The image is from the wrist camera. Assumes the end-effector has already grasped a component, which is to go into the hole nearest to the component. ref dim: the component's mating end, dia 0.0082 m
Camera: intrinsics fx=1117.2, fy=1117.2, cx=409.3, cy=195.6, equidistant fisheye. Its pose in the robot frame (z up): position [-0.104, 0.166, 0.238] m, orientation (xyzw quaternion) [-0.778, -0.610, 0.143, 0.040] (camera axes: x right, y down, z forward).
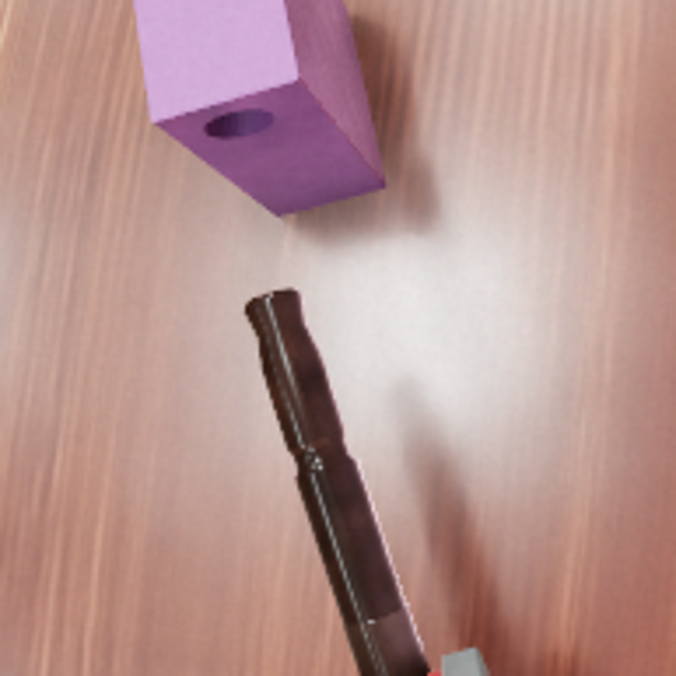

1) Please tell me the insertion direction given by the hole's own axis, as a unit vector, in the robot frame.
[-1.00, 0.00, 0.00]

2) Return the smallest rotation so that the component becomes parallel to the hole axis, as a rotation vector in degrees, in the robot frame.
[0, -5, -5]

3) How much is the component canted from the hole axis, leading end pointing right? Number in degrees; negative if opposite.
-6

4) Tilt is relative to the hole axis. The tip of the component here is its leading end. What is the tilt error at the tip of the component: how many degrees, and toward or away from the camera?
4° toward the camera

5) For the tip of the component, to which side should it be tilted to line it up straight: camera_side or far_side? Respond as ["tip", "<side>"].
["tip", "far_side"]

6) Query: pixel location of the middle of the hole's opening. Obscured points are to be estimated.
[239, 124]

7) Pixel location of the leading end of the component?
[270, 295]

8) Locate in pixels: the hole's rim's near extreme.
[237, 110]

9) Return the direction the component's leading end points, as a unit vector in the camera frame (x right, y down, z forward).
[-0.31, -0.93, 0.19]

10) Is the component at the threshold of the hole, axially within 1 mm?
no

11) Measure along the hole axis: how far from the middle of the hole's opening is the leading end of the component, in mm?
24.7 mm

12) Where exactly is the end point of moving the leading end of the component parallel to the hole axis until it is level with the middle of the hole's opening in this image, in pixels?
[238, 124]

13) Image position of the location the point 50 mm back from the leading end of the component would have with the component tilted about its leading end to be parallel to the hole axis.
[349, 670]
